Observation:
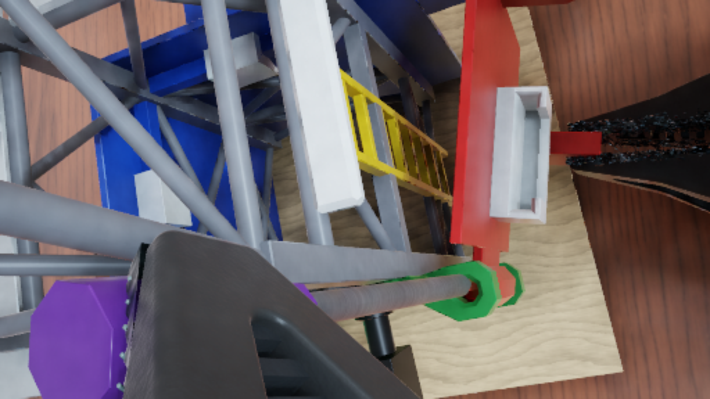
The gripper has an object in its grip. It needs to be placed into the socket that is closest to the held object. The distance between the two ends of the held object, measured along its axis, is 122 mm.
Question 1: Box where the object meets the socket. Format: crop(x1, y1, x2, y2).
crop(400, 220, 540, 360)
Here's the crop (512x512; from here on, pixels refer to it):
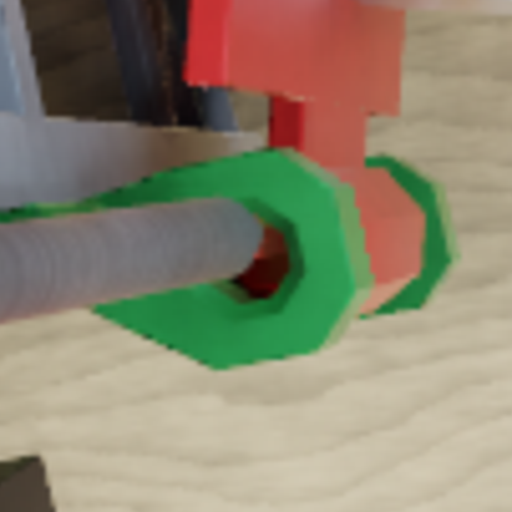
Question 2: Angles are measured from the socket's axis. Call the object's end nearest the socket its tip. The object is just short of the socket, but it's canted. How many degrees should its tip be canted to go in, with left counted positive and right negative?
+10°
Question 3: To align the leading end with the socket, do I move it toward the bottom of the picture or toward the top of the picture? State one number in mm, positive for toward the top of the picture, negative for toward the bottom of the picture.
-2.1
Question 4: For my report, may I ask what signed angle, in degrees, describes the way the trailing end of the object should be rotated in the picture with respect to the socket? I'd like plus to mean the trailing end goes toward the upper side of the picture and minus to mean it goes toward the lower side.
+2°
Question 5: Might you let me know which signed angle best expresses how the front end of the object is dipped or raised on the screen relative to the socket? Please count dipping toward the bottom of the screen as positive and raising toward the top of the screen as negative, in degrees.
-2°
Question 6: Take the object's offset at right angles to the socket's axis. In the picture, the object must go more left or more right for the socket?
More left
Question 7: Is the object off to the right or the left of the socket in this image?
The right
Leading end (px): [250, 232]
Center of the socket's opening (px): [242, 259]
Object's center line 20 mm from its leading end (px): [143, 250]
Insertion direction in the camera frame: [0.36, 0.10, 0.93]
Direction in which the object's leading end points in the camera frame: [0.52, 0.05, 0.85]
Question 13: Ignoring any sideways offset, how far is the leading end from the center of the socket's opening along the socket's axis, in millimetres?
Hard to tell when looking along the axis: about 0 to 7 mm. A side view would help.
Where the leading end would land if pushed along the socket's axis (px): [258, 231]
